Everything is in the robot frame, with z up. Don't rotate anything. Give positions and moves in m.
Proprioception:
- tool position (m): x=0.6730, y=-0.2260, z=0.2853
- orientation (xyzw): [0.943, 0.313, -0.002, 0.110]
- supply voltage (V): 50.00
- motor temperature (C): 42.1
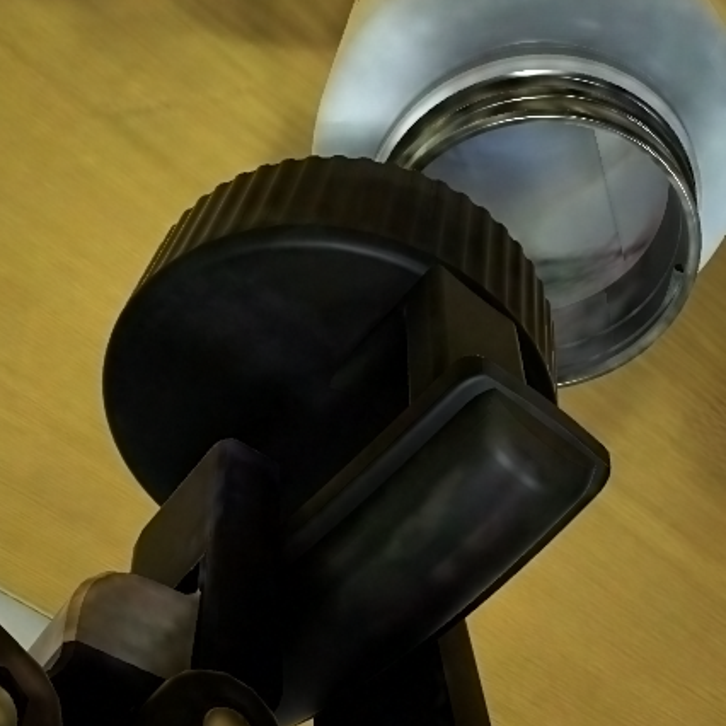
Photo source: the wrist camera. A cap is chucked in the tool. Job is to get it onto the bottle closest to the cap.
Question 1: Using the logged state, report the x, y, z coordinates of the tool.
x=0.6730, y=-0.2260, z=0.2853
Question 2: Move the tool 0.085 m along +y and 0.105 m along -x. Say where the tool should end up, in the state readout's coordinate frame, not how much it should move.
x=0.5680, y=-0.1410, z=0.2853
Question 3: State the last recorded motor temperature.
42.1 C
